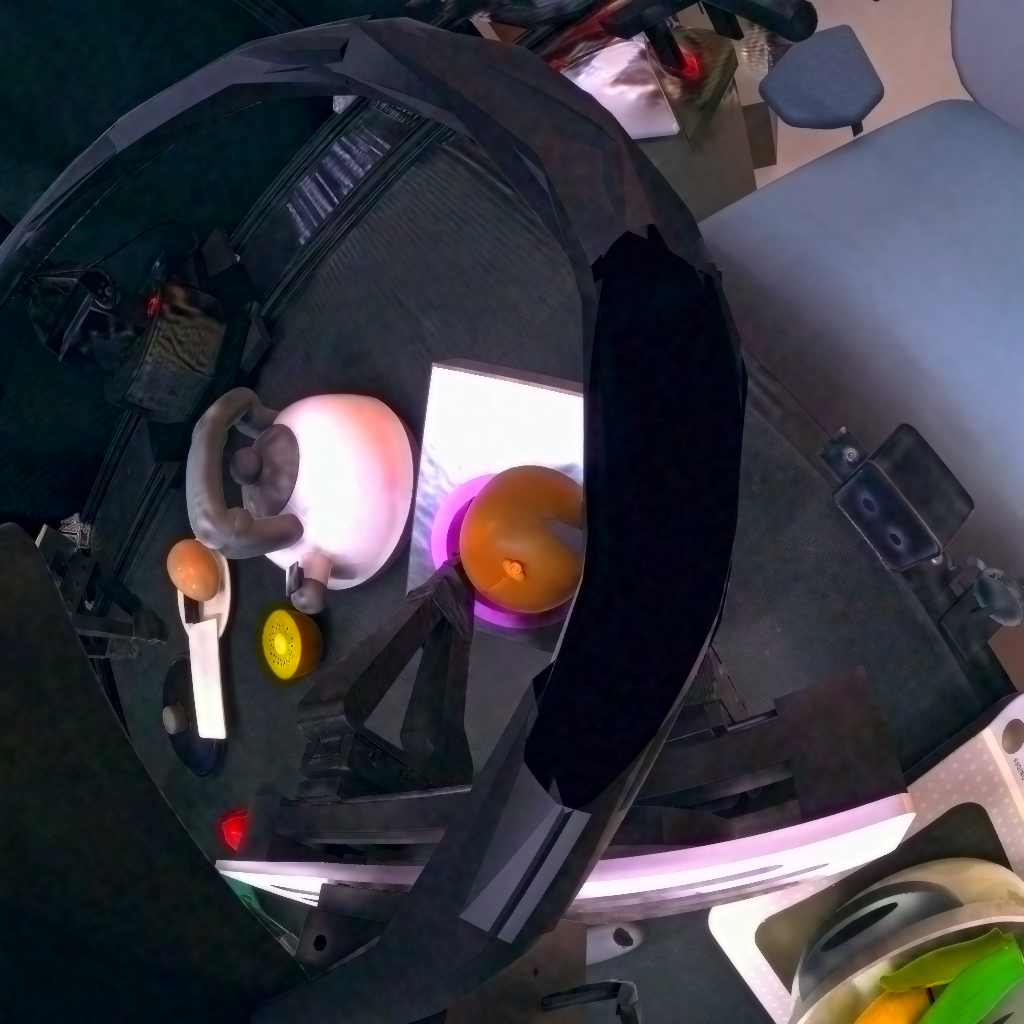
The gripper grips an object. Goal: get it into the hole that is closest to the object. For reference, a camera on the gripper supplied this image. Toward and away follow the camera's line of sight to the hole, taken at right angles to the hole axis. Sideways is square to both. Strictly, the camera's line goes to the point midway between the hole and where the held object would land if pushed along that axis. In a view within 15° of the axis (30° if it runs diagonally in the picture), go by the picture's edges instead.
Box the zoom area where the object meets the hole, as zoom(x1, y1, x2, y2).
zoom(390, 390, 700, 700)
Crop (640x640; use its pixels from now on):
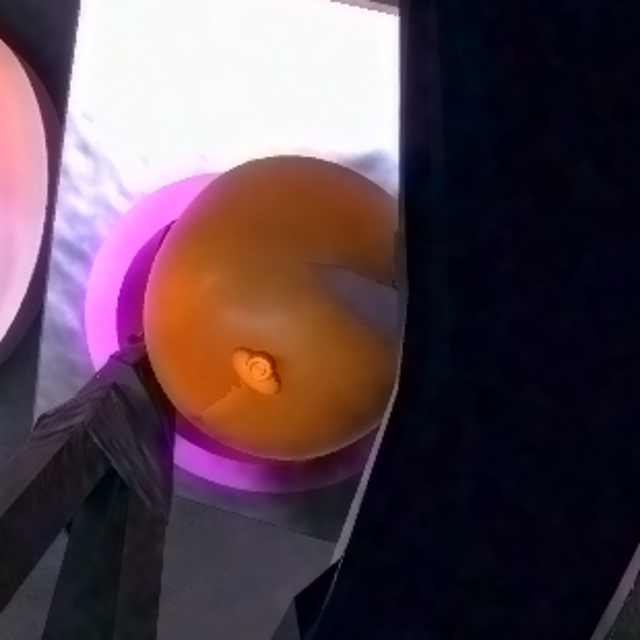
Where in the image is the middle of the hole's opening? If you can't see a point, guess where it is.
(251, 341)
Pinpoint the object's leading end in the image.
(304, 285)
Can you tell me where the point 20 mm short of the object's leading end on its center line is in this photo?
(277, 335)
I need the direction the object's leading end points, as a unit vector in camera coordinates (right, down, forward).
[0.25, -0.34, 0.91]
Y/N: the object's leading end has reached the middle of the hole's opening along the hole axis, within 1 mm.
Yes
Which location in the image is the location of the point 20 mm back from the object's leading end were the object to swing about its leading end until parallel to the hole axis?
(277, 334)
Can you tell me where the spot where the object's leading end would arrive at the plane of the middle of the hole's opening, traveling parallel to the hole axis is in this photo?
(305, 285)
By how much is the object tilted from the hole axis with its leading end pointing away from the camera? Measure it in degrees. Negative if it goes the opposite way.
0
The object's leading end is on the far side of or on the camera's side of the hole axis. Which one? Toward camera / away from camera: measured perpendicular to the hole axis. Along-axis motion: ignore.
Camera's side
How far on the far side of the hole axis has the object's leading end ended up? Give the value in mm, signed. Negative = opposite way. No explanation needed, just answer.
-14.6
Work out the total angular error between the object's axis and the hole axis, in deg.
0
